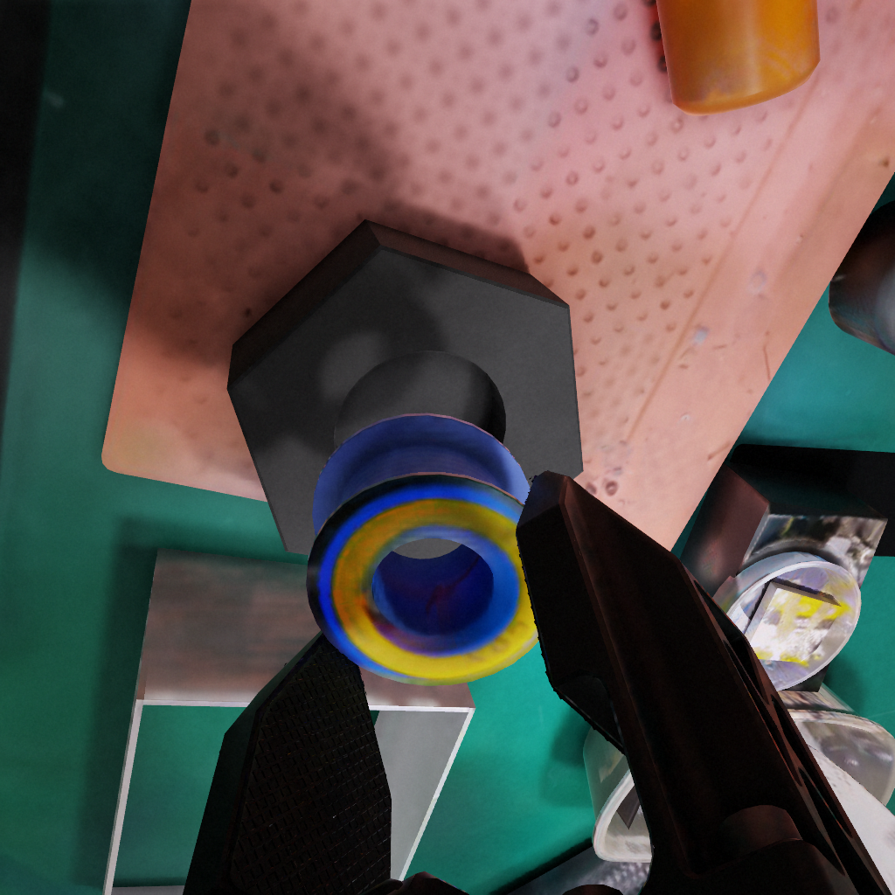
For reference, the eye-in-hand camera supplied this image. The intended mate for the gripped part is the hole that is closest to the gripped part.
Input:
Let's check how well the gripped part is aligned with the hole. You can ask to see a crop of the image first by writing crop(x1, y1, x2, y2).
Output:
crop(120, 220, 650, 750)
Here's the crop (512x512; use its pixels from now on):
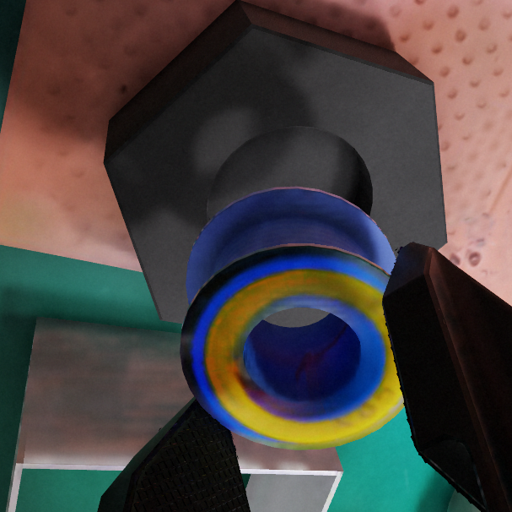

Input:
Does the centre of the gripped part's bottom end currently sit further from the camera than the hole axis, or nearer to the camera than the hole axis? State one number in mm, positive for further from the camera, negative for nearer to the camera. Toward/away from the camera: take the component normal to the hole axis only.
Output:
-5.8

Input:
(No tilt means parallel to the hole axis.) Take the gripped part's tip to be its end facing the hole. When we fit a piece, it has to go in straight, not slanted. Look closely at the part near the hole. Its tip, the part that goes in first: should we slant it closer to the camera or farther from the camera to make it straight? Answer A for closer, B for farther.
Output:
A

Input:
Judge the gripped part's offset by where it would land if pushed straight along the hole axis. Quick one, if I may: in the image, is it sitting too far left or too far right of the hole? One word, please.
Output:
left

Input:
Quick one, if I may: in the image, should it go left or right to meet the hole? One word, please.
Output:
right

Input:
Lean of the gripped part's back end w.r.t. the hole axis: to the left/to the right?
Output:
left

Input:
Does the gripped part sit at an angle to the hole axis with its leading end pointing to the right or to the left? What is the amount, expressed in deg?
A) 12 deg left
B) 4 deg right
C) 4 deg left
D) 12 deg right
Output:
D
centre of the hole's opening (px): (291, 207)
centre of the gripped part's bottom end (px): (292, 284)
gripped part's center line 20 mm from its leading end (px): (287, 346)
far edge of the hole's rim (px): (315, 274)
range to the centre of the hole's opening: 17.7 cm
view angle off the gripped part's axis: 33 deg
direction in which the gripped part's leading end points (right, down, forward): [0.01, -0.46, 0.89]
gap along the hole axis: 40.7 mm
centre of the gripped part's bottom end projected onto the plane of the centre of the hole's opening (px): (262, 196)
